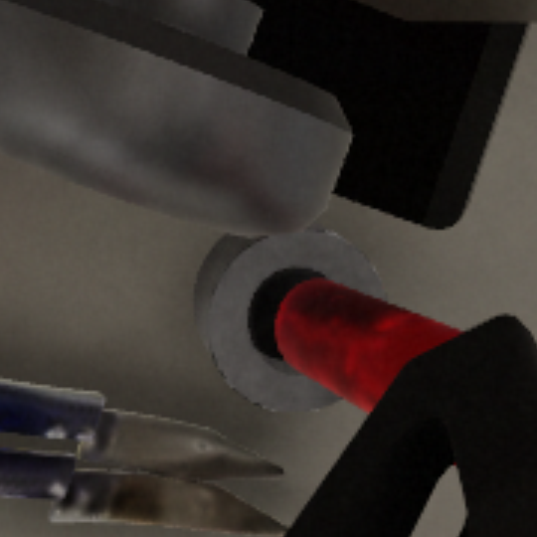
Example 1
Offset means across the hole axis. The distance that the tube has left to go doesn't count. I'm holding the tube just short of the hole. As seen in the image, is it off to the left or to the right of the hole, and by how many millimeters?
To the left, 5.3 mm
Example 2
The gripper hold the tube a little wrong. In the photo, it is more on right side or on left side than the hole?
Left side
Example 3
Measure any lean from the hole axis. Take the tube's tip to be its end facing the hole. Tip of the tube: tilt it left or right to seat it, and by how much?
Right by 10.8°
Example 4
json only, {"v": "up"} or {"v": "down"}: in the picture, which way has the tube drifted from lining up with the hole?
{"v": "up"}
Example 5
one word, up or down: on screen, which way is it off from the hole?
up
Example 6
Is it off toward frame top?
Yes
